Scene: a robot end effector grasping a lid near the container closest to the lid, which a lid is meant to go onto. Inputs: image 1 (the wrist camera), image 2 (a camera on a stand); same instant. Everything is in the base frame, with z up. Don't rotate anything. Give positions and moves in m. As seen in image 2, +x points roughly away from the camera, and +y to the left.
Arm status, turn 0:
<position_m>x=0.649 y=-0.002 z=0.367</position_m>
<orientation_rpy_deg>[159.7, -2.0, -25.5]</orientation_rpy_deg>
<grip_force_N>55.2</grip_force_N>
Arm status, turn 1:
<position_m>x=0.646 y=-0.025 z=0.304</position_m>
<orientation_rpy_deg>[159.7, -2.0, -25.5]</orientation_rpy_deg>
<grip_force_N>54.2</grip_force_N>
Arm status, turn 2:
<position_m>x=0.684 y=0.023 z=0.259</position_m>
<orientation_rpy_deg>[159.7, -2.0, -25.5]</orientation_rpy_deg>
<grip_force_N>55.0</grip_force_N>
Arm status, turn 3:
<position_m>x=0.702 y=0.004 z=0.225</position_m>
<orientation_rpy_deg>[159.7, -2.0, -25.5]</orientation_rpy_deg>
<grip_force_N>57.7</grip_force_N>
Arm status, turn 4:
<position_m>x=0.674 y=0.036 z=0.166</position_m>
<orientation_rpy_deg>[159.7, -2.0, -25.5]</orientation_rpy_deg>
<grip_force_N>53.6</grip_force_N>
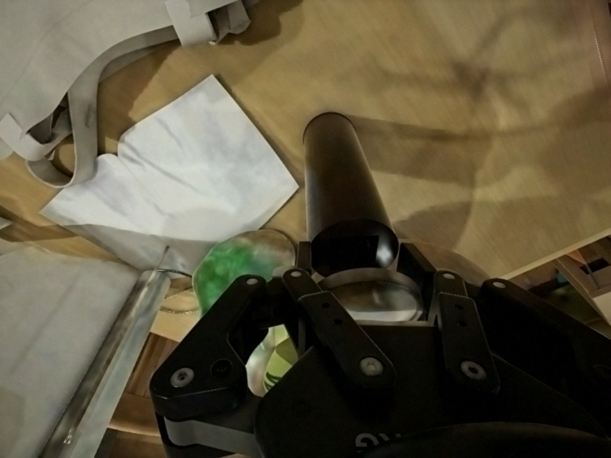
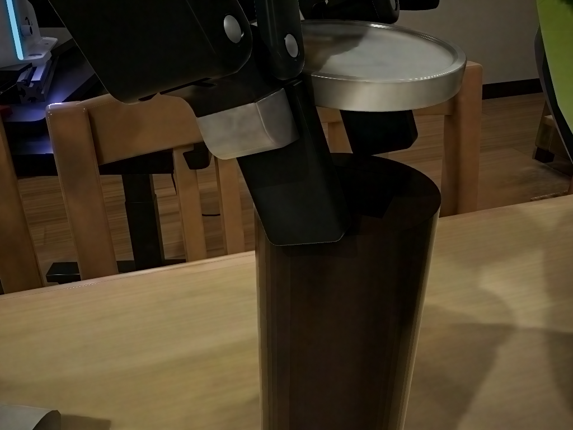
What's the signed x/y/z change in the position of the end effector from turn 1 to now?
x=0.028 y=0.061 z=-0.138
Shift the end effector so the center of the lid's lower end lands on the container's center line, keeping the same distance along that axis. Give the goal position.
x=0.674 y=0.035 z=0.166
